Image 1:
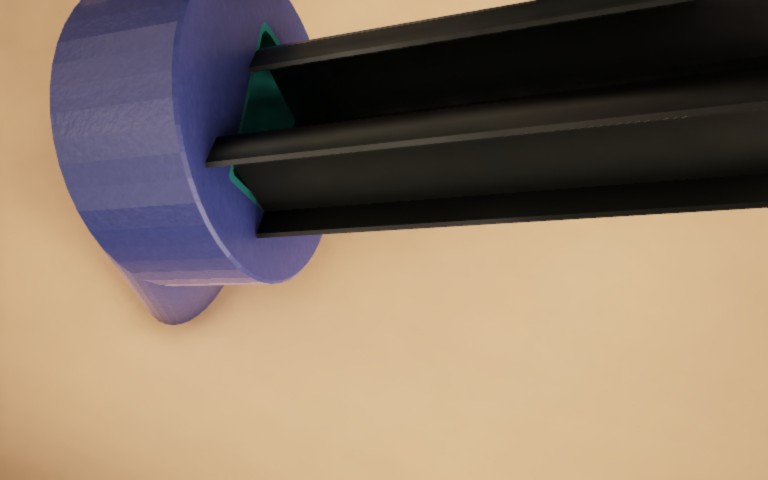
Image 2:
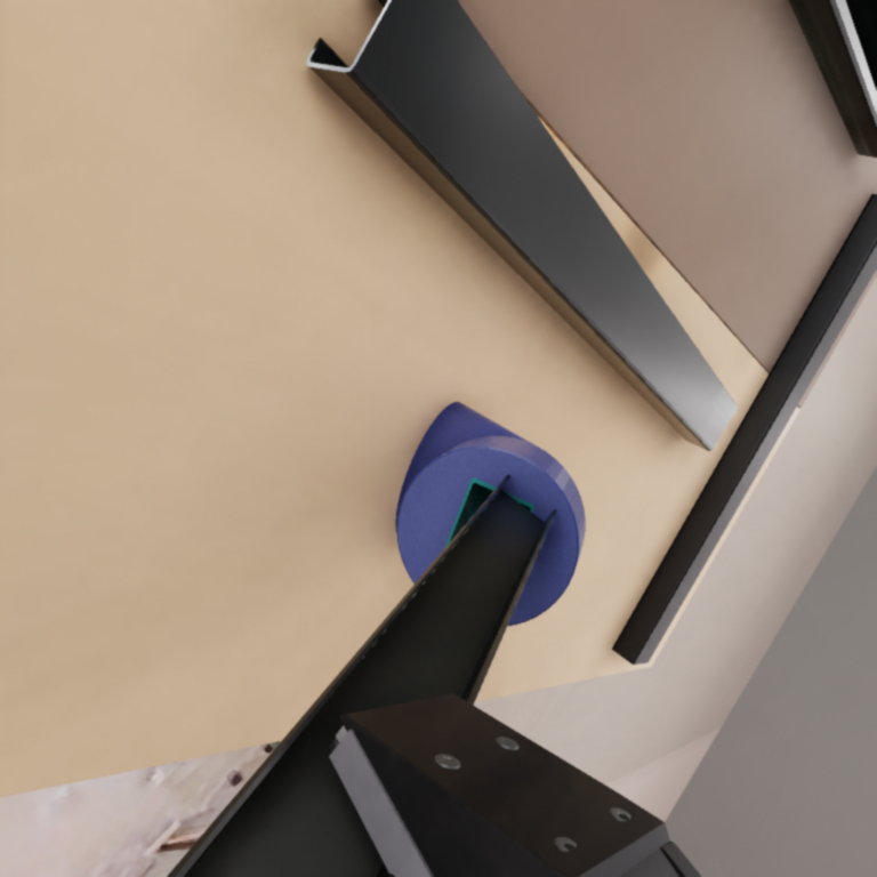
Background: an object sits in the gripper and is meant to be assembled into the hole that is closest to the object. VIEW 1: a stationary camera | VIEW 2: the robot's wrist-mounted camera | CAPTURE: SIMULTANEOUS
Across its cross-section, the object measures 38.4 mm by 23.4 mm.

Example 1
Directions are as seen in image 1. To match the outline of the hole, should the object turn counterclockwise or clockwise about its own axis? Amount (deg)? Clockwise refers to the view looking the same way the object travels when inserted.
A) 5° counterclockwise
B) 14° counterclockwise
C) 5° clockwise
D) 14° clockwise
B
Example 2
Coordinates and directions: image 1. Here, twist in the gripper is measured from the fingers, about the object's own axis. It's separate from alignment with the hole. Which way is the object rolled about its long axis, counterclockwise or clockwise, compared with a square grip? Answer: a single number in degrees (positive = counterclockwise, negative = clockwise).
0
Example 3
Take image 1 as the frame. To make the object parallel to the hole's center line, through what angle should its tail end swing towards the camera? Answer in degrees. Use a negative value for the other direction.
-1
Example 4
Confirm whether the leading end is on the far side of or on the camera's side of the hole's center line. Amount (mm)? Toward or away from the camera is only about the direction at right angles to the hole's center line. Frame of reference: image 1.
Camera's side, 9.4 mm
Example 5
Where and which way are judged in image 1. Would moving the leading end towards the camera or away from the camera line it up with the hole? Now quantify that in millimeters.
Away, 9.4 mm
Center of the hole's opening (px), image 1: [274, 127]
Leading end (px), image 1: [258, 140]
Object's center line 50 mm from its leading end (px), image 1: [483, 113]
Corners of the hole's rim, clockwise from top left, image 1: [264, 25], [306, 92], [284, 224], [232, 173]
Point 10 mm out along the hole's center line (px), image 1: [313, 122]
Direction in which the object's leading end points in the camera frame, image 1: [-0.95, 0.05, 0.31]
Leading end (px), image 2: [504, 529]
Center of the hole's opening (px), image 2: [483, 539]
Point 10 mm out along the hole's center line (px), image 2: [477, 546]
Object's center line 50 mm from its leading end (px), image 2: [475, 573]
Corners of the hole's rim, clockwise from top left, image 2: [473, 481], [531, 508], [494, 595], [439, 568]
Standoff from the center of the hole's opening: 0.4 mm
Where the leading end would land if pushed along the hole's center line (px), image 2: [504, 528]
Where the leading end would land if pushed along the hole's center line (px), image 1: [257, 140]
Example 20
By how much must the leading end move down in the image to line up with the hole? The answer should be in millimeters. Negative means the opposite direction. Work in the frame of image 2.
5.0
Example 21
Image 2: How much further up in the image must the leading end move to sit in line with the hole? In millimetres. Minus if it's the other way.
-5.0
